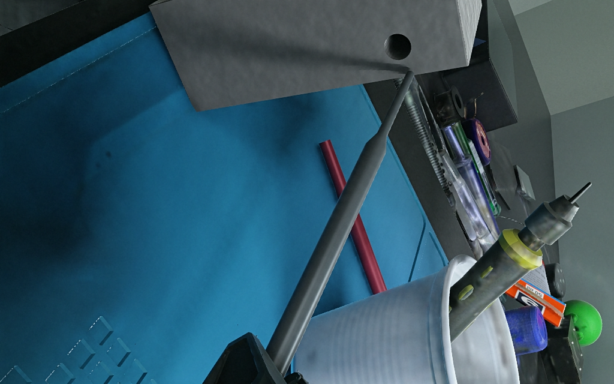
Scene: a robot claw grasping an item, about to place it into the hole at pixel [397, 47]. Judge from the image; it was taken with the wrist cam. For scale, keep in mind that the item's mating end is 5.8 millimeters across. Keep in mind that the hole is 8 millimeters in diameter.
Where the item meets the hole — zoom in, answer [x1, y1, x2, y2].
[350, 0, 490, 140]
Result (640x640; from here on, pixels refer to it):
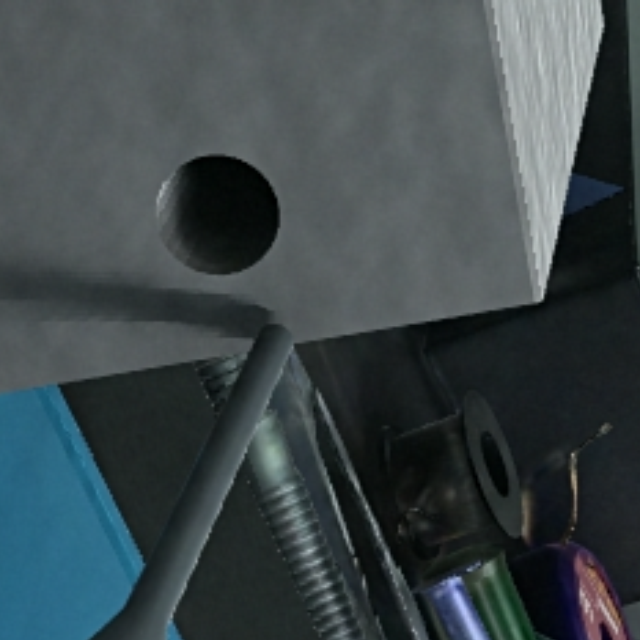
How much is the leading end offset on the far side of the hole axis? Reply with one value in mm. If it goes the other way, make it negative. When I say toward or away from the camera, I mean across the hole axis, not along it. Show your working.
Leading end at x=276, y=339, hole at x=217, y=215
Gap along the axis ≈ 1.7 mm
Pushed straight in, it lands at x=280, y=328
Its miss has a component of 78.1 px away from the camera
Scale that way ≈ 14.67 px/mm
Offset = 78.1 / 14.67 = 5.3 mm
Answer: 5.3
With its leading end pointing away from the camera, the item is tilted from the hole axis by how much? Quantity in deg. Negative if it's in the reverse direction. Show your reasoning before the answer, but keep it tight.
If it were straight, the item would be seen about 25° from end-on
It's seen about 39° from end-on
Its tail end leans 39 - 25 = 14° away from the camera, so its leading end points towards the camera
Answer: -14
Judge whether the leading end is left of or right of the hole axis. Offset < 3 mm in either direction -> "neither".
right
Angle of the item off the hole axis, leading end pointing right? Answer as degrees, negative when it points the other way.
1
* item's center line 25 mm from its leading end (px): x=158, y=589
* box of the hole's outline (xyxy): [156, 154, 279, 275]
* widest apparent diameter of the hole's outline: 124 px
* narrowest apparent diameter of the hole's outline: 119 px
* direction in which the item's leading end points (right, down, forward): [0.39, -0.72, 0.58]
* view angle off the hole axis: 23°
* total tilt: 15°
